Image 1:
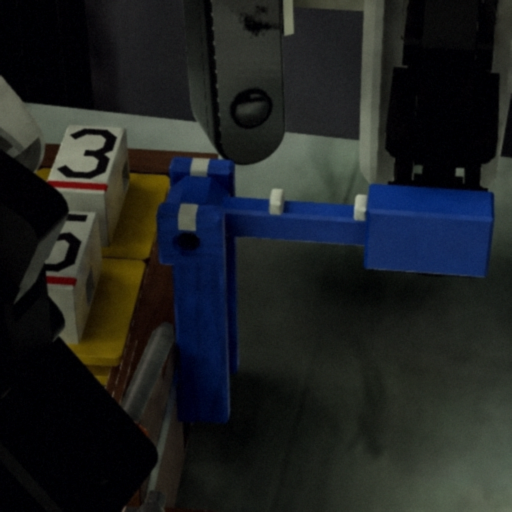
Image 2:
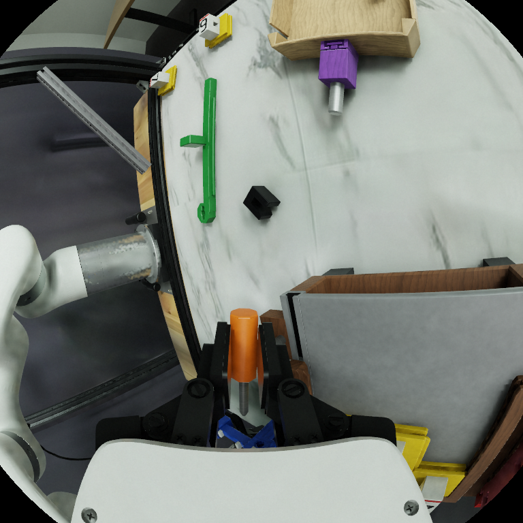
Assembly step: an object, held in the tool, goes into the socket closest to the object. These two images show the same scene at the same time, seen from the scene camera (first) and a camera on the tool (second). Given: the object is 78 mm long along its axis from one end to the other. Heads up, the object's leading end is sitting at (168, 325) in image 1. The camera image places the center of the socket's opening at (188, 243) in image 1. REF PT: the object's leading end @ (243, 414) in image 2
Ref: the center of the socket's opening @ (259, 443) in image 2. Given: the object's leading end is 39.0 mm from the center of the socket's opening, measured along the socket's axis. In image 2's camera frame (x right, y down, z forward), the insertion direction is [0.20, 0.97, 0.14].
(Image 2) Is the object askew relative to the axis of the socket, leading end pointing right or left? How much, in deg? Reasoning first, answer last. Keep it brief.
Leading end at (243, 414)
50 mm back along its center line: (243, 356)
If it were straight, that would be at (223, 357)
The difference has a component of 19.4 px right
At about 1.7 px/mm, that's 19.4 / 1.7 = 11.4 mm
Its tail end leans asin(11.4 / 50) = 13° that way, so its leading end points left
Final answer: 13° left
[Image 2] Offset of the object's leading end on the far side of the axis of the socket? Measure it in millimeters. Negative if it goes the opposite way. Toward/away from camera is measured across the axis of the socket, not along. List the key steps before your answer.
Image 2: leading end at (243, 414), socket at (259, 443)
Image 1: leading end at (168, 325), socket at (188, 243)
Let g be the gap along the axis, d the offset away from image 2's camera, and s the offset to the right in image 2
s ≈ -3.2 mm
In image 2 it looks 23.2 mm out along the axis: 0.62 g + 0.79 d + 0.01 s = 23.2
In image 1 it looks 0.1 mm across the axis (right is positive): 0.94 d - 0.33 s = 0.1
Solving: g = 38.8 mm, d = -1.0 mm
Final answer: -1.0
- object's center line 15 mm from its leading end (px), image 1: (149, 368)
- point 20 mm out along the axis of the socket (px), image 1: (176, 288)
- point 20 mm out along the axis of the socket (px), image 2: (254, 428)
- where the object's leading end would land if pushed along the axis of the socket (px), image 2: (256, 445)
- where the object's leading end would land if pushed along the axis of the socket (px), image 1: (190, 235)
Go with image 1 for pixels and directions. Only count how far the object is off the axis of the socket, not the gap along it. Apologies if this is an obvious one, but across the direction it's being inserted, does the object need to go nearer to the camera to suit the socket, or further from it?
further
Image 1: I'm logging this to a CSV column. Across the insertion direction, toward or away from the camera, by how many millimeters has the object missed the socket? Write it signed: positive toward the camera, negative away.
3.3
